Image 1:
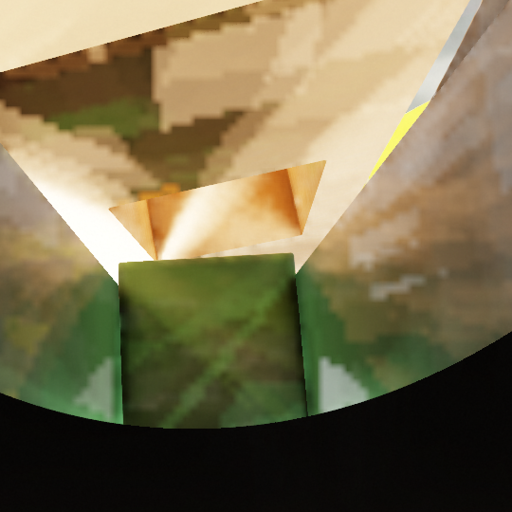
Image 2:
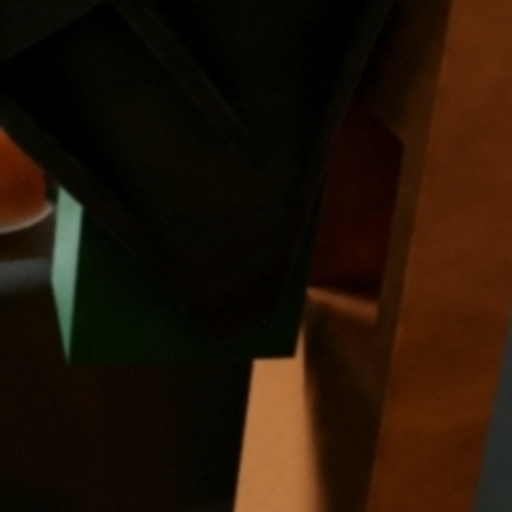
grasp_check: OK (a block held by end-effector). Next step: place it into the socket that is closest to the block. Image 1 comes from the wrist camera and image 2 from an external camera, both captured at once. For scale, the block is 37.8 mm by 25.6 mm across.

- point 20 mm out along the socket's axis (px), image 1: [244, 338]
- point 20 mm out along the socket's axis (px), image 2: [241, 227]

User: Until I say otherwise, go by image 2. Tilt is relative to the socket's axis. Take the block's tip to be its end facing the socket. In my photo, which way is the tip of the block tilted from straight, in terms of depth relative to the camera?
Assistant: Toward the camera

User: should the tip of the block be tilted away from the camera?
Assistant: yes
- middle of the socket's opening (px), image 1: [222, 224]
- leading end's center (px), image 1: [203, 278]
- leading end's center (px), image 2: [294, 228]
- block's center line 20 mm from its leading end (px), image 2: [180, 228]
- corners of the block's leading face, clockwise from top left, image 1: [117, 261], [294, 251], [264, 289], [141, 296]

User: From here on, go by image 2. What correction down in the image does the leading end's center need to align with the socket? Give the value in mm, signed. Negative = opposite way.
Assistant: -0.6

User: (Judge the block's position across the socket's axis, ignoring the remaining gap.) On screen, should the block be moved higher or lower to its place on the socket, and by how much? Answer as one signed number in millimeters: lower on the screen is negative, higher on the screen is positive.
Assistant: +0.6 mm
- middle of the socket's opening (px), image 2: [350, 221]

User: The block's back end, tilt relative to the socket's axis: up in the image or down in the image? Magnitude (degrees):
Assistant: 3° up

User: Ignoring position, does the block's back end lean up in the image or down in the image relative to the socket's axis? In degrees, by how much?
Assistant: 3° up
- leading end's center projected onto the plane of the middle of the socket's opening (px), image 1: [195, 234]

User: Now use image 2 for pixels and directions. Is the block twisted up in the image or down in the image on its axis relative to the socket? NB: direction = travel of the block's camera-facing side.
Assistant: down

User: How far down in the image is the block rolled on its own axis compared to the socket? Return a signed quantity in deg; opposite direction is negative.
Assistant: +6
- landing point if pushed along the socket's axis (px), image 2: [337, 225]

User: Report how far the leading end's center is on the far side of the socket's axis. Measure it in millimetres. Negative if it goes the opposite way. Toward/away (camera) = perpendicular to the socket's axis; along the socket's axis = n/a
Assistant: +6.1

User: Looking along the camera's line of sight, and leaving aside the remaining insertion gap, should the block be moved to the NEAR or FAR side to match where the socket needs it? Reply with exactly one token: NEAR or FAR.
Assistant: NEAR
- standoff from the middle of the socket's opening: 8.1 mm
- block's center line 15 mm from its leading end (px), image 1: [208, 363]

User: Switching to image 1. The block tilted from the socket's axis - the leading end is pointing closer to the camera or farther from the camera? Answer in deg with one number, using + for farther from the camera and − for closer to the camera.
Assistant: 0
